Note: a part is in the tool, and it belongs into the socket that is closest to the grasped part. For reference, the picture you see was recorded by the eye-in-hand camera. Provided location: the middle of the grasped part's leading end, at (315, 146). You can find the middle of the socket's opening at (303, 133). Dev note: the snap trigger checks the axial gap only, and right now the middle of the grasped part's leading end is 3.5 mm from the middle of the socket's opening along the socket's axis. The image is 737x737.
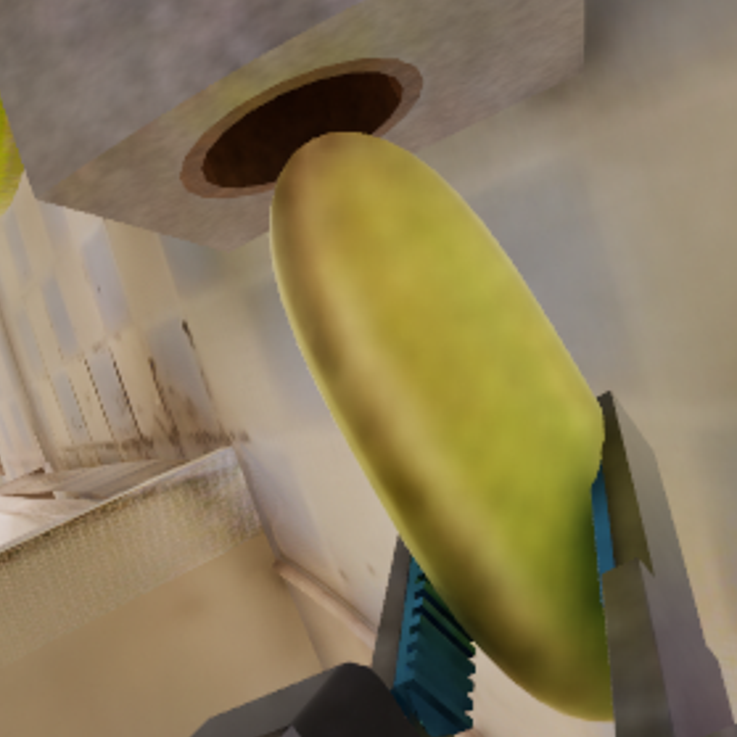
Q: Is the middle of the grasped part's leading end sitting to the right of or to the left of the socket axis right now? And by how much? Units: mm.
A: 1.0 mm right

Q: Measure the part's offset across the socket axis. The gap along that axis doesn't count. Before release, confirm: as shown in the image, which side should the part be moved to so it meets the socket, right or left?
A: Left

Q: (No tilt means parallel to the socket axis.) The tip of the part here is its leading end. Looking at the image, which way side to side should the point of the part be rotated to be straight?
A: Right

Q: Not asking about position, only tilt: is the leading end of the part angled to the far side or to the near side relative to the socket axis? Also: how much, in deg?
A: 5 degrees to the far side

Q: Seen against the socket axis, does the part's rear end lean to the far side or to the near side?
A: near side

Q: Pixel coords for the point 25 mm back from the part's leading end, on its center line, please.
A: (373, 249)

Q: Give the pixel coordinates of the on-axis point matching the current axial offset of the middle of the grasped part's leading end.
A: (310, 148)

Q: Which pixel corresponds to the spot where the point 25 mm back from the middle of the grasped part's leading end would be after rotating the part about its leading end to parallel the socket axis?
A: (366, 256)

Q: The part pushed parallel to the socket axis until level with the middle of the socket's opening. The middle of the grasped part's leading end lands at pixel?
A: (308, 132)
